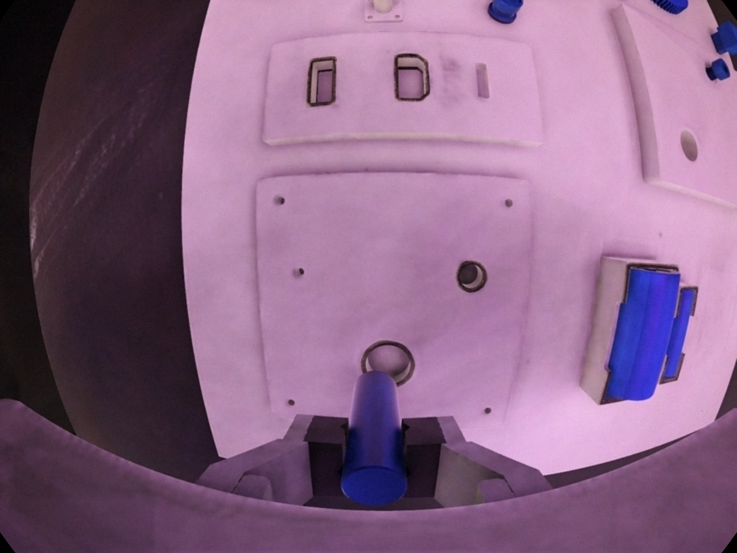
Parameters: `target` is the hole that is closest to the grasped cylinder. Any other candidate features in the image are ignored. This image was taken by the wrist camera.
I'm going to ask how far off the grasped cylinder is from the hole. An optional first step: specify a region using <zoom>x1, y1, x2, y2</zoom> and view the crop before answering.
<zoom>260, 320, 480, 540</zoom>
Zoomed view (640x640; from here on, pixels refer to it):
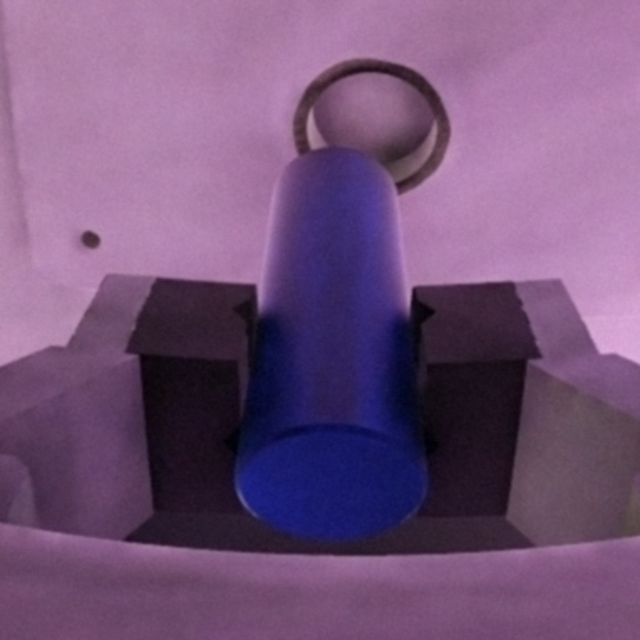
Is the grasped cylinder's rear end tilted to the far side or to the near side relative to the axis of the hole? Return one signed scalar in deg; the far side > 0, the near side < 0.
1
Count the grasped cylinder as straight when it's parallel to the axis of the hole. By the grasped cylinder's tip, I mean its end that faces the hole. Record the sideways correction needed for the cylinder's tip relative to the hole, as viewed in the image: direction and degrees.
Right, 4°
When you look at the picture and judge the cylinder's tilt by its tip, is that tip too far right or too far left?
The tip is too far left.
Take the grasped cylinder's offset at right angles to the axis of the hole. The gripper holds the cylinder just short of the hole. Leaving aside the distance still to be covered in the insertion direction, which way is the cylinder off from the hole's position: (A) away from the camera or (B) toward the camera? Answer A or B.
A
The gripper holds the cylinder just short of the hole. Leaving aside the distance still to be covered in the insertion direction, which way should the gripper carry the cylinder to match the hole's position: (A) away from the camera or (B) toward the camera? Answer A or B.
B
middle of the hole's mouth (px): (371, 132)
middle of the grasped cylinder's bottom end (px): (335, 199)
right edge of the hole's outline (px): (436, 140)
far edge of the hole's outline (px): (363, 188)
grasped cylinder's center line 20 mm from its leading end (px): (333, 291)
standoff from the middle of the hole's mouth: 15 mm
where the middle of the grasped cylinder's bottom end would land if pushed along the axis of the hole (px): (343, 148)
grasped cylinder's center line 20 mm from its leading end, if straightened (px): (319, 287)
